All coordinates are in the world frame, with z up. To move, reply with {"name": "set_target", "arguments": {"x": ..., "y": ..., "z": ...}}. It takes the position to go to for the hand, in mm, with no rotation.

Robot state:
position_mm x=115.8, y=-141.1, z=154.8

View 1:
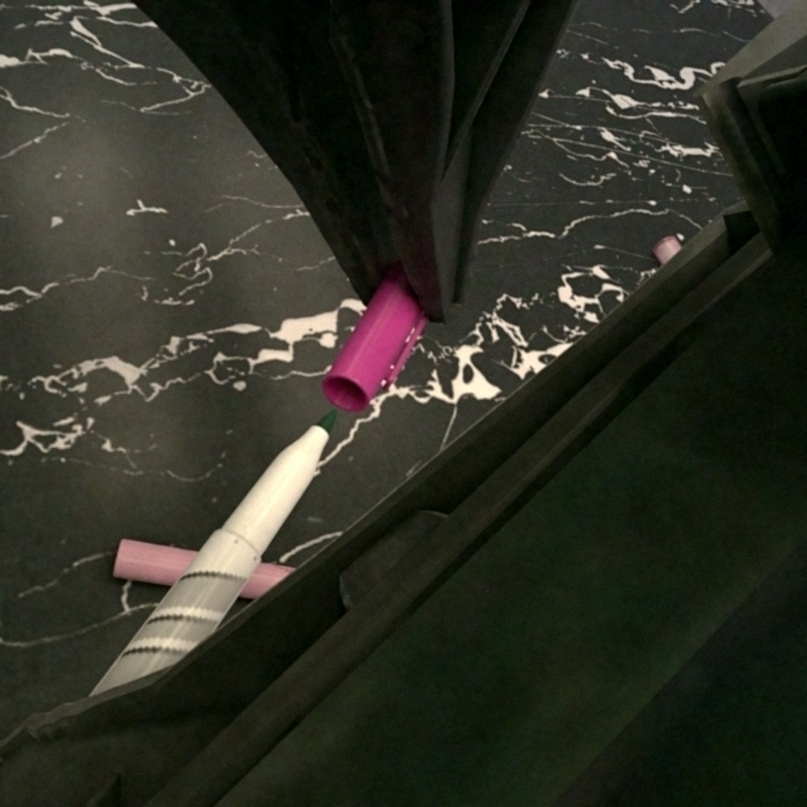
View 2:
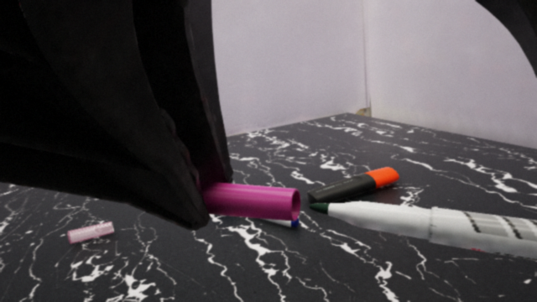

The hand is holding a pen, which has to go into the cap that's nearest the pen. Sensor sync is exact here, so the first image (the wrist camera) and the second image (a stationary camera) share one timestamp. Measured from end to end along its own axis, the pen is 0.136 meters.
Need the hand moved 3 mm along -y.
{"name": "set_target", "arguments": {"x": 115.8, "y": -144.1, "z": 154.8}}
